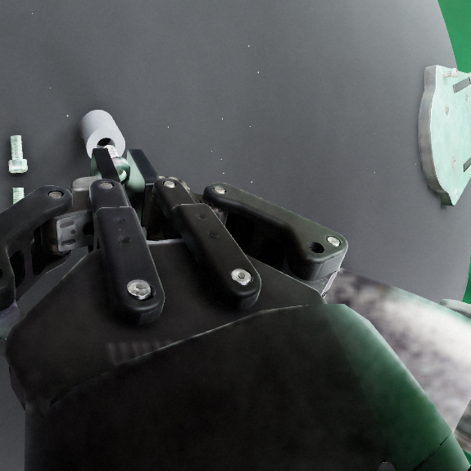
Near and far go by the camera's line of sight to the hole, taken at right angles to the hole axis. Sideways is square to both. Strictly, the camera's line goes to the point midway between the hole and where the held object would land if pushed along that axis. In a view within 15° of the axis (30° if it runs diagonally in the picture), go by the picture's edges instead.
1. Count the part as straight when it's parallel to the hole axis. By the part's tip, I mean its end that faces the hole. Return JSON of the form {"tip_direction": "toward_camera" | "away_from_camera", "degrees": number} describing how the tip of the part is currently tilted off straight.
{"tip_direction": "toward_camera", "degrees": 6}
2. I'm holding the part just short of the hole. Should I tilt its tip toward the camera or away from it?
Away from the camera.
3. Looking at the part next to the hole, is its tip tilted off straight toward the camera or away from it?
Its tip is tilted off toward the camera.
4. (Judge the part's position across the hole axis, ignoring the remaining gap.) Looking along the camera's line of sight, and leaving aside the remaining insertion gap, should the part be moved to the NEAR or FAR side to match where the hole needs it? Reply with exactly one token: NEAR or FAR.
FAR
